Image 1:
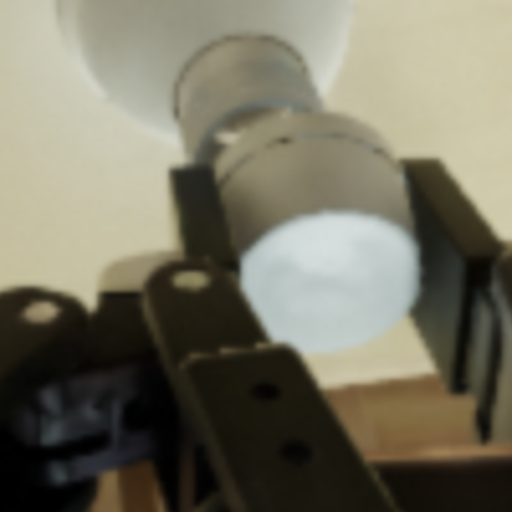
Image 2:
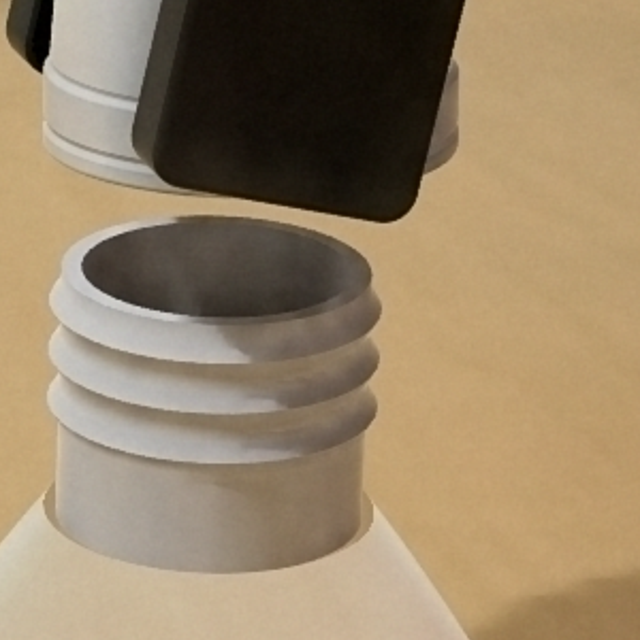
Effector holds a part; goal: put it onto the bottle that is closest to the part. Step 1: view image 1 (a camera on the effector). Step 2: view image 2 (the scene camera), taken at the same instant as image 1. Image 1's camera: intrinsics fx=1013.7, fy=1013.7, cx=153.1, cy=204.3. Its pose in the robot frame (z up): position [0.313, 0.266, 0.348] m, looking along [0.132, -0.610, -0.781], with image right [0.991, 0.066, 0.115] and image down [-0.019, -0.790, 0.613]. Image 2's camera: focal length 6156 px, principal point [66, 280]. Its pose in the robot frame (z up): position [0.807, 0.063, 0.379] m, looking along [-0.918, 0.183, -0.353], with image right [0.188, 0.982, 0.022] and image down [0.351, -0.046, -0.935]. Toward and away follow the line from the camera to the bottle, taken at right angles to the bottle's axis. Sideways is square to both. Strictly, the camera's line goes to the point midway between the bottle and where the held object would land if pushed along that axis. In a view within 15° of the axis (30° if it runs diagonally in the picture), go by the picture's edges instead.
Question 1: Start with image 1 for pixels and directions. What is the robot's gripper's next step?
Tilt the part's tail end 4° to the right, pivoting on its leading end. Shift the part 4 mm to the left. Then slide it straight on.
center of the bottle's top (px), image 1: [264, 159]
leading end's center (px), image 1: [302, 192]
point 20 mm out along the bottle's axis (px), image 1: [289, 231]
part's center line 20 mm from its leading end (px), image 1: [322, 273]
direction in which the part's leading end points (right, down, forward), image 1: [-0.04, -0.62, 0.78]
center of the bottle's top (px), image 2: [216, 268]
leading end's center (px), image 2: [250, 144]
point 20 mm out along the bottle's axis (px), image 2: [223, 32]
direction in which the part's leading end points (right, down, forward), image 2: [0.00, 0.96, 0.28]
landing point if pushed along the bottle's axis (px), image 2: [245, 284]
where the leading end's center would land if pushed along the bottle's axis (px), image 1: [286, 151]
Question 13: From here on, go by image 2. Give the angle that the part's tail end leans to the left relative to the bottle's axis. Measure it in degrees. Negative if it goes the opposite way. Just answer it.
+1
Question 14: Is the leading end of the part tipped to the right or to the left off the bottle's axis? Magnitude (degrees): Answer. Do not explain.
right, 1°
